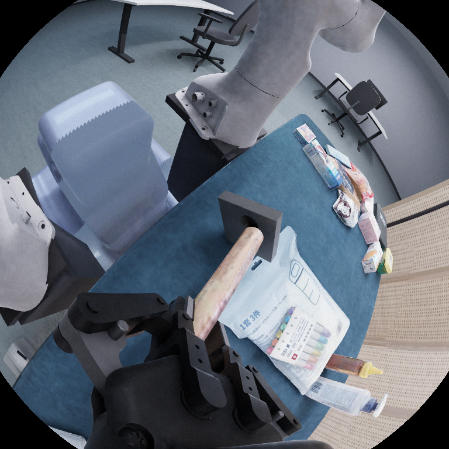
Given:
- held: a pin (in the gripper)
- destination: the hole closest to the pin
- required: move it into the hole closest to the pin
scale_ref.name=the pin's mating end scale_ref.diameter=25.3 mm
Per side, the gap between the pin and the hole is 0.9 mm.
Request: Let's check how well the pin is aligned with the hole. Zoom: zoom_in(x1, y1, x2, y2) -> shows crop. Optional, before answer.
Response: zoom_in(190, 200, 290, 300)
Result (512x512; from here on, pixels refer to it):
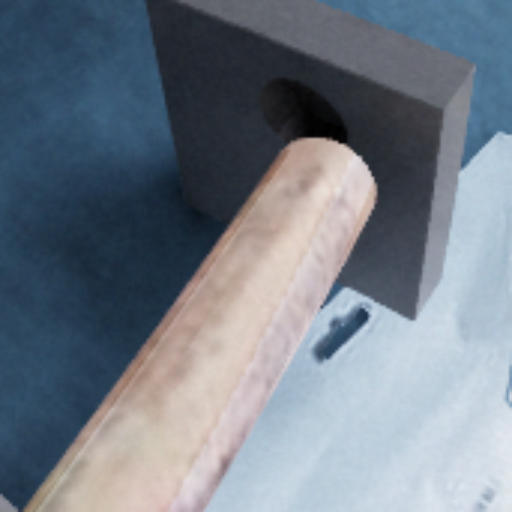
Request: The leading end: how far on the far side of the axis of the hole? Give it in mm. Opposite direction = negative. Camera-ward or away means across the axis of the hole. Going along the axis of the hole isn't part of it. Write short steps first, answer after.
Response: Leading end at (327, 178), hole at (302, 120)
Gap along the axis ≈ 16.9 mm
Pushed straight in, it lands at (363, 131)
Its miss has a component of 29.3 px toward the camera
Scale that way ≈ 2.27 px/mm
Offset = 29.3 / 2.27 = 12.9 mm
So: -12.9
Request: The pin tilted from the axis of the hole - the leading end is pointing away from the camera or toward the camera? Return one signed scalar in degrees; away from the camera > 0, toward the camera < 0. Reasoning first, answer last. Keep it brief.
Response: If it were straight, the pin would be seen about 58° from end-on
It's seen about 42° from end-on
Its back end leans 58 - 42 = 16° toward the camera, so its leading end points away from the camera
So: 16
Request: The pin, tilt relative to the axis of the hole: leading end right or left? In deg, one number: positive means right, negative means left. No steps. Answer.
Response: -4
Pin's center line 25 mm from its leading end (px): (287, 244)
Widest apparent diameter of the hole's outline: 105 px
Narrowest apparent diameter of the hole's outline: 59 px
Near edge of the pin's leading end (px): (353, 146)
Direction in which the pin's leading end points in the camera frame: [0.46, -0.53, 0.71]
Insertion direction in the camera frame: [0.60, -0.64, 0.48]
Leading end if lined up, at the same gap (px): (266, 164)
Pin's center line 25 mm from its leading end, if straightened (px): (268, 253)
